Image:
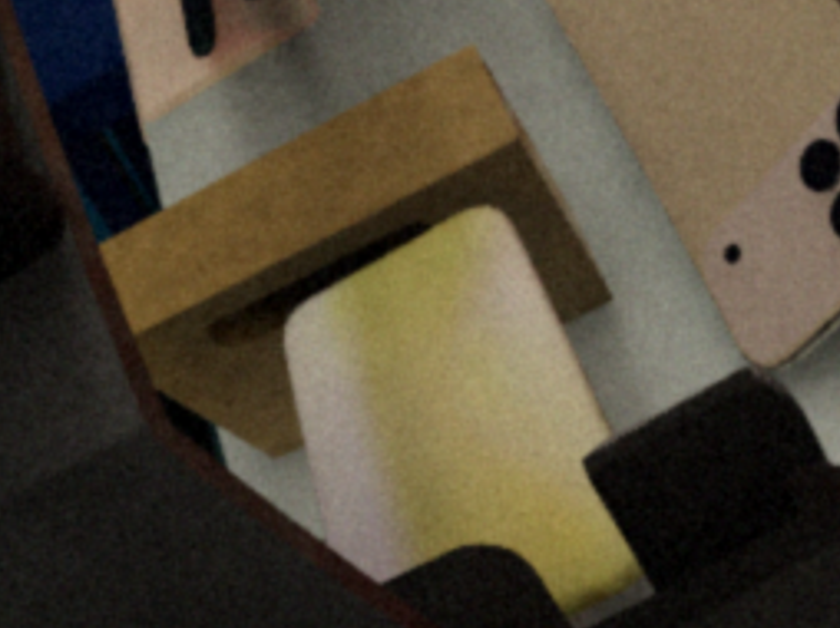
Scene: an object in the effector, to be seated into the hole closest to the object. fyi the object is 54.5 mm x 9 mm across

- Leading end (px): (389, 262)
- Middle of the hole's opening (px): (321, 288)
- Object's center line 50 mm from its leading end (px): (450, 443)
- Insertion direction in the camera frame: [-0.25, -0.73, 0.63]
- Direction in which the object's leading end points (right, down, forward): [-0.21, -0.58, 0.79]
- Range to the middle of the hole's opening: 25.4 cm
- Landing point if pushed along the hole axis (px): (375, 219)

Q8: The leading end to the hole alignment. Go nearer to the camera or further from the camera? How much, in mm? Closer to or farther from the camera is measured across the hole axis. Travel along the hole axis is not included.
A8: Further, 19.8 mm

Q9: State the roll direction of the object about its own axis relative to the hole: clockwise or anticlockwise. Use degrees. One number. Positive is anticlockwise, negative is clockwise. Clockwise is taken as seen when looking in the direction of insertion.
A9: +1

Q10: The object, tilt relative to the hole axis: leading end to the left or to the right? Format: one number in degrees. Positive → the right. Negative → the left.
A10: +1

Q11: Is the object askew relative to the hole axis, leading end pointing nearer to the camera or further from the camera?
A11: Further
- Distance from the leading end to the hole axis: 25.6 mm
